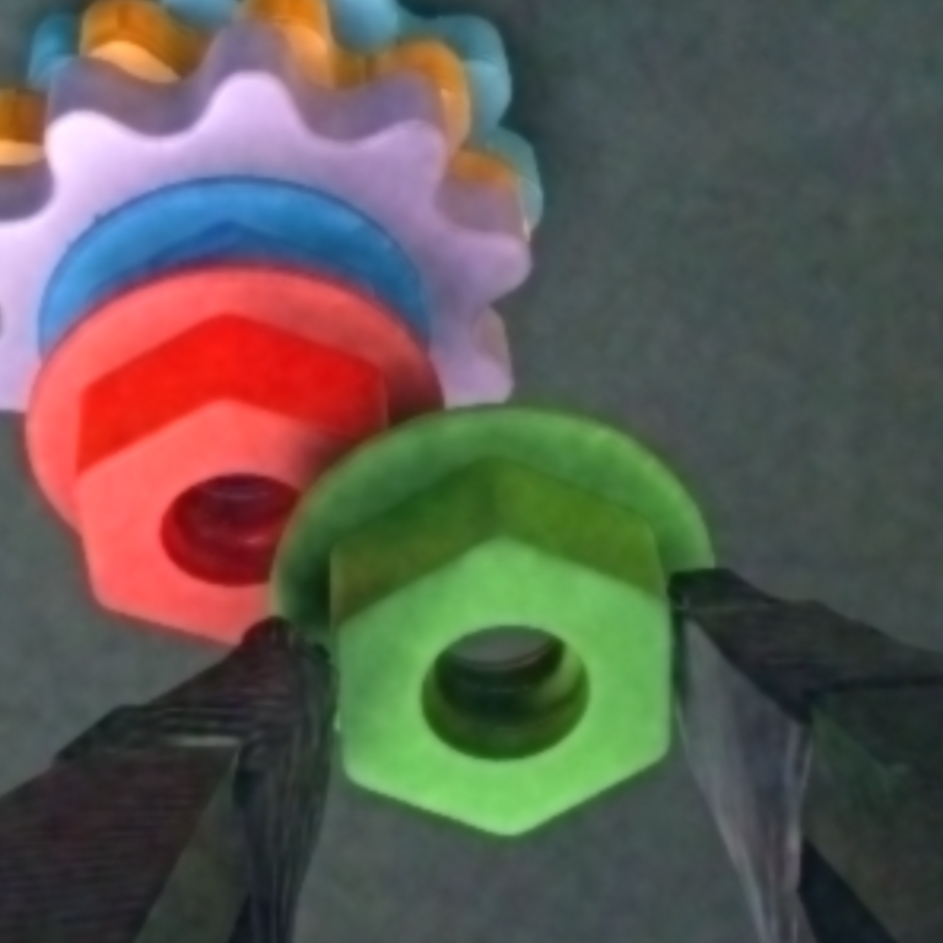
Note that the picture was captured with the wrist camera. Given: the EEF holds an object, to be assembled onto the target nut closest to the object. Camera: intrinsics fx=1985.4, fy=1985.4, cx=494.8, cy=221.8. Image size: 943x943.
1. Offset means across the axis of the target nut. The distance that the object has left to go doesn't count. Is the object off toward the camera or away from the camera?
away from the camera
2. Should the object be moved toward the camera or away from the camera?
toward the camera
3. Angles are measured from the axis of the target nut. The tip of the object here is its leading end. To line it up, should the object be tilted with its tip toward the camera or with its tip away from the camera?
Tilt it 11° with its tip toward the camera.
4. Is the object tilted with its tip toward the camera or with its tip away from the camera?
It's tilted 11° with its tip away from the camera.
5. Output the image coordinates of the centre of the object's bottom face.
(492, 586)
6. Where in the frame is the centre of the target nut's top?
(239, 534)
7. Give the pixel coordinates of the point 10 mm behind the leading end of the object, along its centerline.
(502, 668)
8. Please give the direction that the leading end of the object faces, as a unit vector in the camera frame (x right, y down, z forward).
[-0.08, -0.44, 0.90]
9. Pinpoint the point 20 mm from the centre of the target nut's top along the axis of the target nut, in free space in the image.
(239, 739)
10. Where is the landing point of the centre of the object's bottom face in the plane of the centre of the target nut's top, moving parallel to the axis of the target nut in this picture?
(485, 542)
